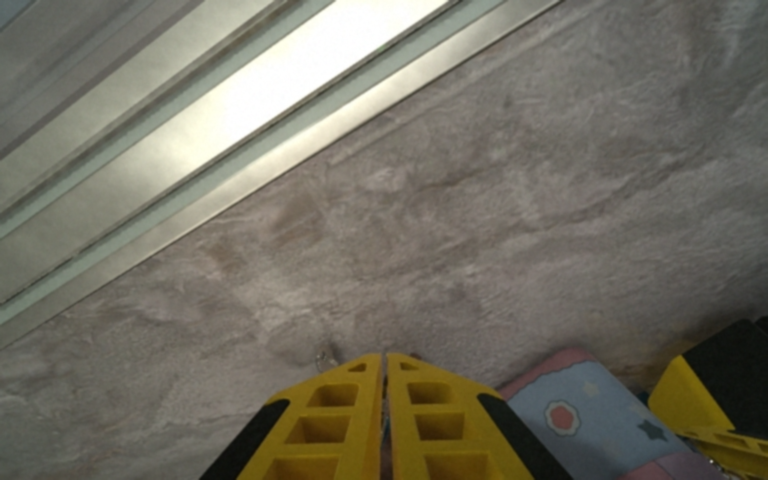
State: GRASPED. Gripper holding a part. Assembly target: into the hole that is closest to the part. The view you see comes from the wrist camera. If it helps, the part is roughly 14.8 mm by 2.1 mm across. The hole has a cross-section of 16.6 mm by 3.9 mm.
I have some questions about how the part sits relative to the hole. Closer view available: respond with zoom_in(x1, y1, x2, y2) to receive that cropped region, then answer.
zoom_in(310, 330, 460, 480)
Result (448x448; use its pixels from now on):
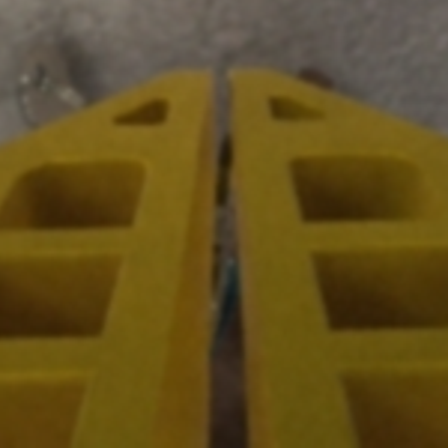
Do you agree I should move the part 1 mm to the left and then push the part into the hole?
Not yet. Roll the part 10° clockwise, as seen from its back end. Then make that move, and push it straight in.
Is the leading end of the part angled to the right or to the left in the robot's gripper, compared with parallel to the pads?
left
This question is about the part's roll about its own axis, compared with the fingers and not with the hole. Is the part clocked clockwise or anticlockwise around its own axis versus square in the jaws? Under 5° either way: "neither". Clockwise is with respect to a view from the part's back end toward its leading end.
clockwise
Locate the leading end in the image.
(212, 318)
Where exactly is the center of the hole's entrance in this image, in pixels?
(205, 327)
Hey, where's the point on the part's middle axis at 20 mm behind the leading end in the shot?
(223, 208)
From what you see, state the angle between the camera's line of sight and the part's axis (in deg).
33°
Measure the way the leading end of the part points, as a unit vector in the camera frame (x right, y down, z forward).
[-0.07, 0.94, 0.33]
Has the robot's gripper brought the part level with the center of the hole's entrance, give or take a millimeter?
no
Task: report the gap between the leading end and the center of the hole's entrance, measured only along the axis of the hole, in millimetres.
3 mm
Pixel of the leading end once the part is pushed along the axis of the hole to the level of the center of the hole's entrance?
(210, 333)
